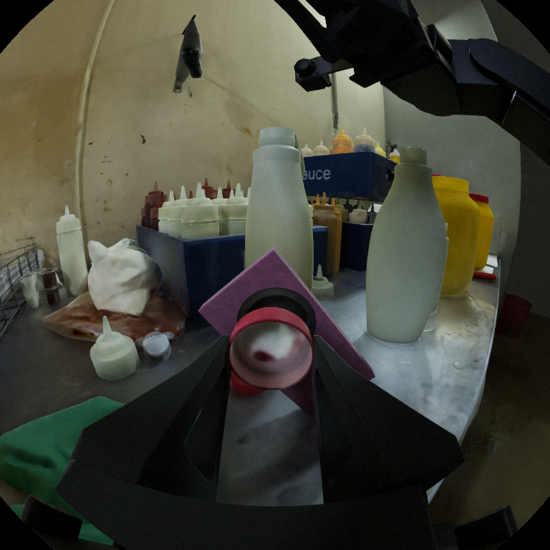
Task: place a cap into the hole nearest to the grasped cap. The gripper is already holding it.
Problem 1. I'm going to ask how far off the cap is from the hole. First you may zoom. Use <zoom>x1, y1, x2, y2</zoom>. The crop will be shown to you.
<zoom>200, 230, 360, 390</zoom>
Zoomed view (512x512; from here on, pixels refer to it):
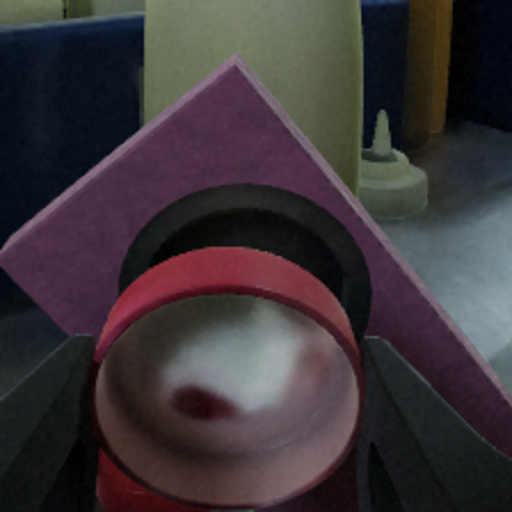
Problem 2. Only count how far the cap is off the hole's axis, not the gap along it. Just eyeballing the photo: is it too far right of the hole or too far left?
It's too far left.
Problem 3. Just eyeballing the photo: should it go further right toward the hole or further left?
It should go further right.
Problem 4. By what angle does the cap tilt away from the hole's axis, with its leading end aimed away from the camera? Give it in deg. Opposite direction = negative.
1
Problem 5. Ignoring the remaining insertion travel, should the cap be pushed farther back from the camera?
Yes.
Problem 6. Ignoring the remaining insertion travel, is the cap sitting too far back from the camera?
No.
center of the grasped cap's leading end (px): [228, 355]
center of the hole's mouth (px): [244, 303]
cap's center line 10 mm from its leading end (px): [226, 392]
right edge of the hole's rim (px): [346, 307]
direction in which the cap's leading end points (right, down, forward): [0.00, -0.28, 0.96]
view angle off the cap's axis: 32 degrees
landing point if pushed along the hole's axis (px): [234, 260]
